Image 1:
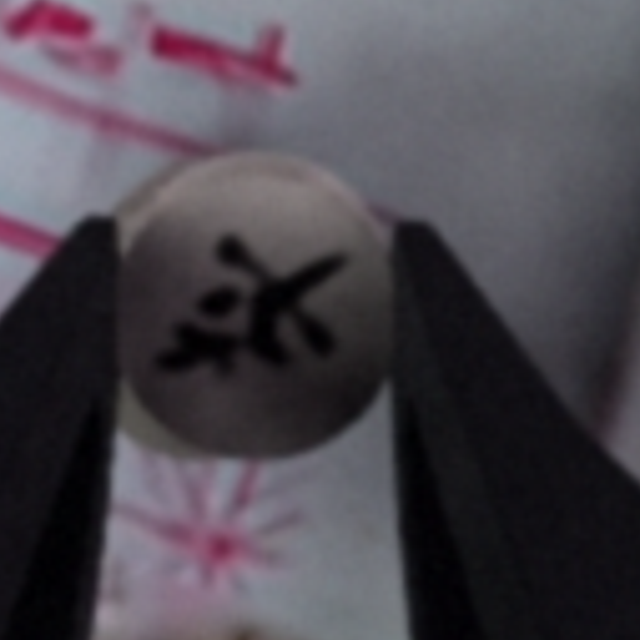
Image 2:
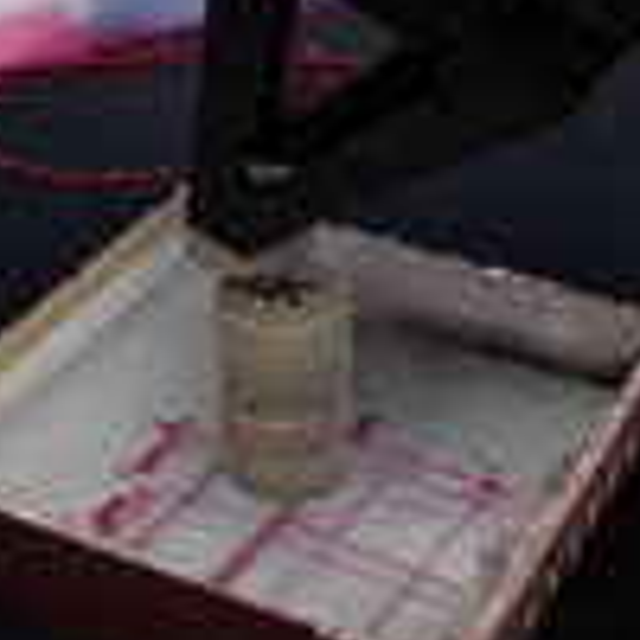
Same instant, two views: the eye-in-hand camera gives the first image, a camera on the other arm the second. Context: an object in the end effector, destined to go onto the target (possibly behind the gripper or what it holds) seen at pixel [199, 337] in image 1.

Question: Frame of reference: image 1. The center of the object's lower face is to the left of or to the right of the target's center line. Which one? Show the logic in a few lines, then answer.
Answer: Leading end at (257, 282), target at (199, 337)
Gap along the axis ≈ 6.1 mm
Pushed straight on, it lands at (258, 265)
Its miss has a component of 49.4 px right
Scale that way ≈ 9.68 px/mm
Offset = 49.4 / 9.68 = 5.1 mm
Final answer: right
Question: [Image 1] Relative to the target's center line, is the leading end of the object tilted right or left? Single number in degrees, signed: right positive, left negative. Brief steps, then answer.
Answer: Leading end at (257, 282)
10 mm back along its center line: (255, 318)
If it were straight, that would be at (256, 315)
The difference has a component of 0.0 px left
At about 11.16 px/mm, that's 0.0 / 11.16 = 0.0 mm
Its tail end leans asin(0.0 / 10) = 0° that way
Final answer: 0
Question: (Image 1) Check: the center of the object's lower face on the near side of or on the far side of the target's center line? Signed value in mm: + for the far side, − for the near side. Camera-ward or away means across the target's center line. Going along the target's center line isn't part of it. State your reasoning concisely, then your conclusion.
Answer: Image 1: leading end at (257, 282), target at (199, 337)
Image 2: leading end at (249, 241), target at (281, 287)
Let g be the gap along the axis, d the offset away from image 1's camera, and s the offset to the right in image 1
s ≈ 5.1 mm
In image 1 it looks -6.0 mm out along the axis: 0.33 g + 0.94 d - 0.06 s = -6.0
In image 2 it looks 9.0 mm out along the axis: 0.85 g - 0.15 d + 0.5 s = 9.0
Solving: g = 6.1 mm, d = -8.2 mm
Final answer: -8.2
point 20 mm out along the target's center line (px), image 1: (186, 417)
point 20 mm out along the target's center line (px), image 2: (282, 197)
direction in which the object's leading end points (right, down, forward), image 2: [-0.02, 0.84, 0.55]
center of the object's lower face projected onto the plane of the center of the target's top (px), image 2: (249, 268)
